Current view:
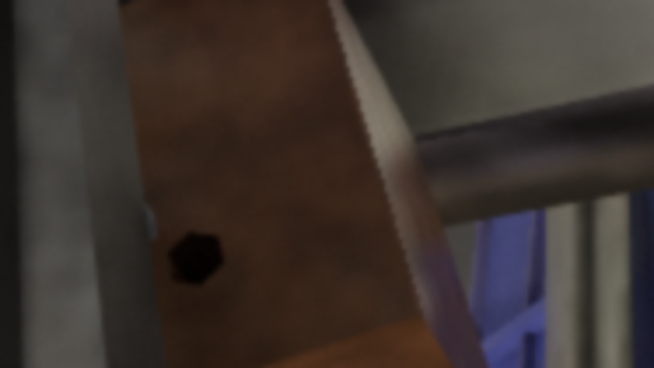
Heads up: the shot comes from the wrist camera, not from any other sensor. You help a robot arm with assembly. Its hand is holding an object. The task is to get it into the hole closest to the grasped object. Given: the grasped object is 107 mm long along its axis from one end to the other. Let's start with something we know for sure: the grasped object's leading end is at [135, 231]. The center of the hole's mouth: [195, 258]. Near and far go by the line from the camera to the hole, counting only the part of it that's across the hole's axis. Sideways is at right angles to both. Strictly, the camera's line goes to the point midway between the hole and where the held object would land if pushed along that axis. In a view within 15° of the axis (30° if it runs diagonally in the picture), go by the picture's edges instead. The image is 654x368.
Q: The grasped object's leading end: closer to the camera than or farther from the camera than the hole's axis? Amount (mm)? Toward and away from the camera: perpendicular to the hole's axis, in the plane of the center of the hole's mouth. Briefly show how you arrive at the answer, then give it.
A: Leading end at [135, 231], hole at [195, 258]
Gap along the axis ≈ 0.3 mm
Pushed straight in, it lands at [136, 233]
Its miss has a component of 55.0 px farther from the camera
Scale that way ≈ 9.54 px/mm
Offset = 55.0 / 9.54 = 5.8 mm
=> Farther, 5.8 mm

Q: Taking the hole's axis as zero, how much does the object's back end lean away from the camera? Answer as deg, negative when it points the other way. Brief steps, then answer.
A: Leading end at [135, 231]
10 mm back along its center line: [92, 177]
If it were straight, that would be at [91, 171]
The difference has a component of 4.5 px closer to the camera
At about 9.33 px/mm, that's 4.5 / 9.33 = 0.5 mm
Its back end leans asin(0.5 / 10) = 3° that way, so its leading end points farther from the camera
=> -3

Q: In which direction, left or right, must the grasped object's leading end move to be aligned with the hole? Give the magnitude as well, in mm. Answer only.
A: Right, 2.8 mm
